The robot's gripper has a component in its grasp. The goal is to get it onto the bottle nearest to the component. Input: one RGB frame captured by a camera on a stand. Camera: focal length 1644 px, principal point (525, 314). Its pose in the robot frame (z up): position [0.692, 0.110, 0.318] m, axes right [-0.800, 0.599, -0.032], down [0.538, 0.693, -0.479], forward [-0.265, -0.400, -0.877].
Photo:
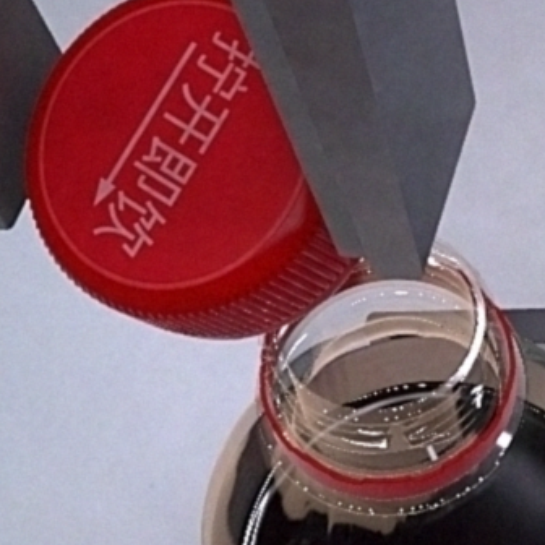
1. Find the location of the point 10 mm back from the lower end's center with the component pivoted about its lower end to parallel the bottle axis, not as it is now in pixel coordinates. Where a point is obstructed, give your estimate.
(213, 113)

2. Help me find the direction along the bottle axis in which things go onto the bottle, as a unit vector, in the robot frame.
[0.00, 0.00, -1.00]

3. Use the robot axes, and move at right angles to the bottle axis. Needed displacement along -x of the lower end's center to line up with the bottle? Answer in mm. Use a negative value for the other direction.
+9.7

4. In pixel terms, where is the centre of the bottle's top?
(376, 319)

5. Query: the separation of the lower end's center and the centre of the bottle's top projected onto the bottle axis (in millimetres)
35.5

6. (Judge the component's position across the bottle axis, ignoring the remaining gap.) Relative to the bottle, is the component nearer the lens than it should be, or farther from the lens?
Nearer

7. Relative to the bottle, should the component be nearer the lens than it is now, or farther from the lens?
Farther

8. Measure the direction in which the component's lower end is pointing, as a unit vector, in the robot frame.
[-0.36, -0.12, -0.92]

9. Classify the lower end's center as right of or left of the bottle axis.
left

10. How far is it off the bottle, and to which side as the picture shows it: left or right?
9.6 mm to the left

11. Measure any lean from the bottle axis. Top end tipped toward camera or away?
toward

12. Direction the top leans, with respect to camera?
Toward the camera.

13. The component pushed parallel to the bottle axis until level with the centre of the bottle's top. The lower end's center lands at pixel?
(295, 357)

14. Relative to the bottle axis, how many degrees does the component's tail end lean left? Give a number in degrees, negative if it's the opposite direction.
+17

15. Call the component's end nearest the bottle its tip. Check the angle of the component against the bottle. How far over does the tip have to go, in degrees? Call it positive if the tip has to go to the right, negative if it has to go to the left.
-17°

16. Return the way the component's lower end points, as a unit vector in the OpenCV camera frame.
[0.25, 0.16, 0.96]

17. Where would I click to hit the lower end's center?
(235, 178)
